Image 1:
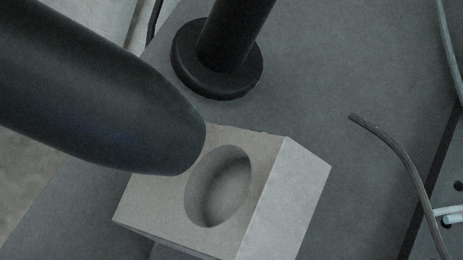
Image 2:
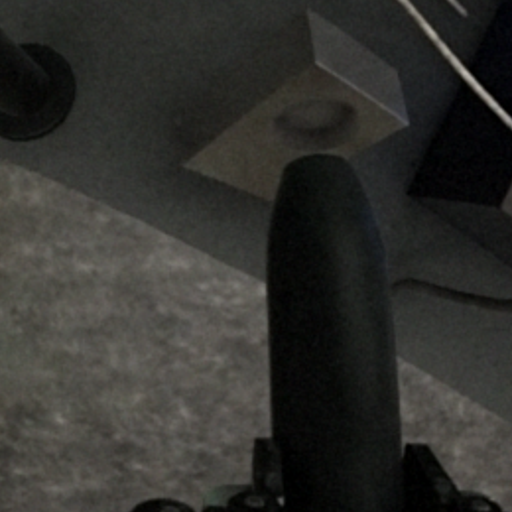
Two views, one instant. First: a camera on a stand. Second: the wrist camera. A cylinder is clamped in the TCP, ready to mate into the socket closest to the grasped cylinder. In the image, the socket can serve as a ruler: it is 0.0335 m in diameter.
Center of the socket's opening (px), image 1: [216, 185]
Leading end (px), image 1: [184, 144]
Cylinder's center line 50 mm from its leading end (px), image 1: [68, 87]
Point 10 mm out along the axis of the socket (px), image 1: [198, 175]
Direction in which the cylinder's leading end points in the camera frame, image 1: [0.70, 0.37, 0.61]
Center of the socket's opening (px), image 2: [315, 125]
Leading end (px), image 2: [317, 169]
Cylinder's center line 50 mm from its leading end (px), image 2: [329, 311]
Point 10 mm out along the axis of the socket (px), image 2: [317, 146]
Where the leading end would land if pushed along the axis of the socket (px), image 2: [311, 113]
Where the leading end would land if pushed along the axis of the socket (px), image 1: [230, 171]
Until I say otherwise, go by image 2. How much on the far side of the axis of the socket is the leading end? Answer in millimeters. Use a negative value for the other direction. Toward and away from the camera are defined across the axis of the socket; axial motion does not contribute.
-8
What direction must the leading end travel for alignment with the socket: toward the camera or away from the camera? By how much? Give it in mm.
Away, 8 mm
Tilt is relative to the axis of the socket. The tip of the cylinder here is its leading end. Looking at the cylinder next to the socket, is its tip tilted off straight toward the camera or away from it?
Its tip is tilted off toward the camera.
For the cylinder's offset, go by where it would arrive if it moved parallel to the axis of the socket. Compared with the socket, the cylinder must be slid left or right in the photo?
Right
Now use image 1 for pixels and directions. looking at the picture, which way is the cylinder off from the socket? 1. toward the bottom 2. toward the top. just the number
2
